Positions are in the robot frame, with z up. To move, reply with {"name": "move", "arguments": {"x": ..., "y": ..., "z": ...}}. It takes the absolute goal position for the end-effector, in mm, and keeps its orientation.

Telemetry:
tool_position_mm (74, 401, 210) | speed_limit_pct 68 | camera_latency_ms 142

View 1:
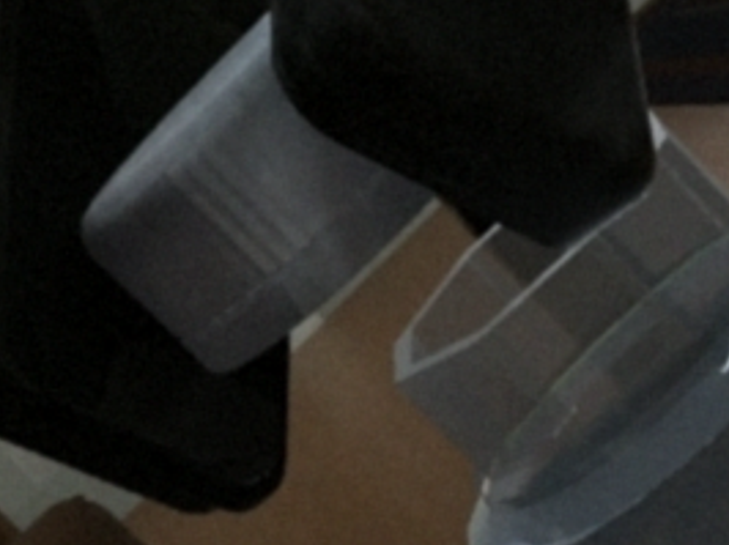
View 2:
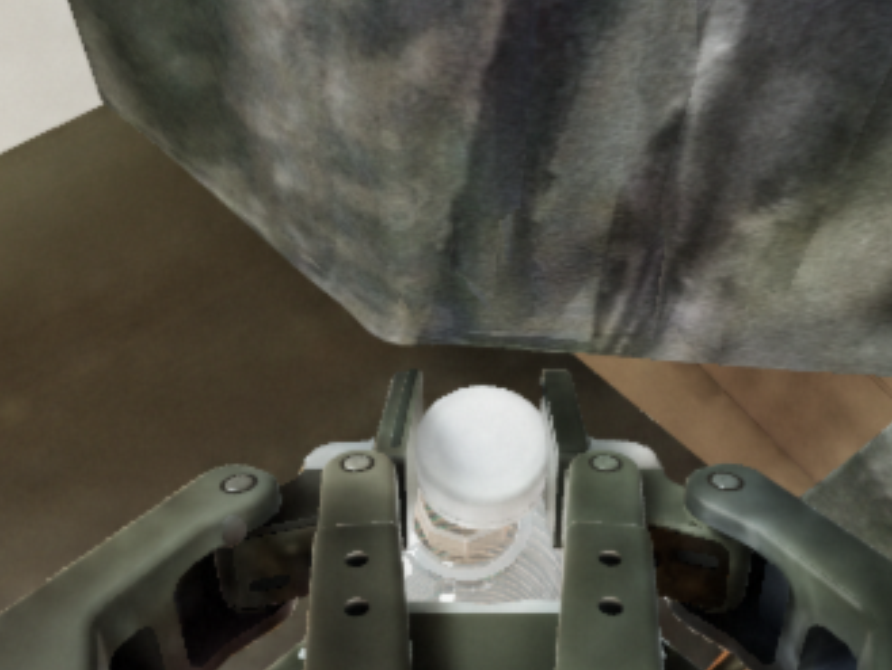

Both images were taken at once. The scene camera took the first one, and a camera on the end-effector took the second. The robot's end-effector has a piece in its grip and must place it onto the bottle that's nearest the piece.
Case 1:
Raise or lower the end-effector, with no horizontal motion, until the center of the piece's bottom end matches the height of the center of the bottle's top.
{"name": "move", "arguments": {"x": 74, "y": 401, "z": 202}}
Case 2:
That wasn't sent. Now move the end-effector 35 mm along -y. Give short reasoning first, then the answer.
Now at (74, 401, 210)
Move by (0, -35, 0)
x: 74 + 0 = 74
y: 401 - 35 = 366
z: 210 + 0 = 210
=> {"name": "move", "arguments": {"x": 74, "y": 366, "z": 210}}
